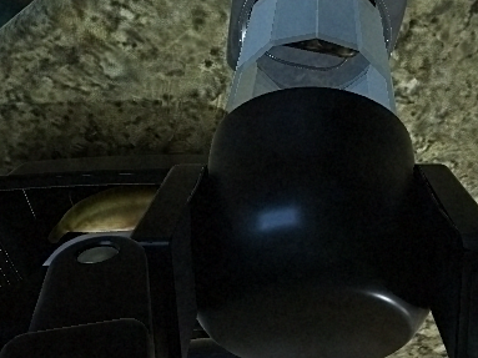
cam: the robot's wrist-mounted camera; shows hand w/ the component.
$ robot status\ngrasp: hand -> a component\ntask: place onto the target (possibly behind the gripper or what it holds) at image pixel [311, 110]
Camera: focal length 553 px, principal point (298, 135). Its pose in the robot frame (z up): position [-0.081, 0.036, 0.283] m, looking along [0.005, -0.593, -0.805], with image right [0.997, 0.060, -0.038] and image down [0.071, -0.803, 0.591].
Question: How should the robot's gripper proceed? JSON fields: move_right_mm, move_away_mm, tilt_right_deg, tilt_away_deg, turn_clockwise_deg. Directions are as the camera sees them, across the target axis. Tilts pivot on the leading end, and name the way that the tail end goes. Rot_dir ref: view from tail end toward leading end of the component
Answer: {"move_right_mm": -0.3, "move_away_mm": -6.6, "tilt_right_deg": -1, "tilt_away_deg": -12, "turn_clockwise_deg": 0}

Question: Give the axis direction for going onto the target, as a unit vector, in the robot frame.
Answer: [0.00, 0.00, -1.00]

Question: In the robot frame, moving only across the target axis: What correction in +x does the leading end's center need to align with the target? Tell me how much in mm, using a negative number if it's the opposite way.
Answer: -0.6

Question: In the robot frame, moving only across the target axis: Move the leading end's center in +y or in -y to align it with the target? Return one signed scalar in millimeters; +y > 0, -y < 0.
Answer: 6.6

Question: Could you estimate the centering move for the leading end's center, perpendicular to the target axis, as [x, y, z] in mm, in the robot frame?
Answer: [-0.6, 6.6, 0.0]
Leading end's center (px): (311, 159)
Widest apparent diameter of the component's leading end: 203 px
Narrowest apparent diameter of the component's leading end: 128 px
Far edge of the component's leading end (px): (309, 215)
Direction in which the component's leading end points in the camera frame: [0.02, -0.75, 0.66]
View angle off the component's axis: 51.0°
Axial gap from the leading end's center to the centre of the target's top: 10.5 mm
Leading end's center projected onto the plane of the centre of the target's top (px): (312, 132)
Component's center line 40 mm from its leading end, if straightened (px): (307, 304)
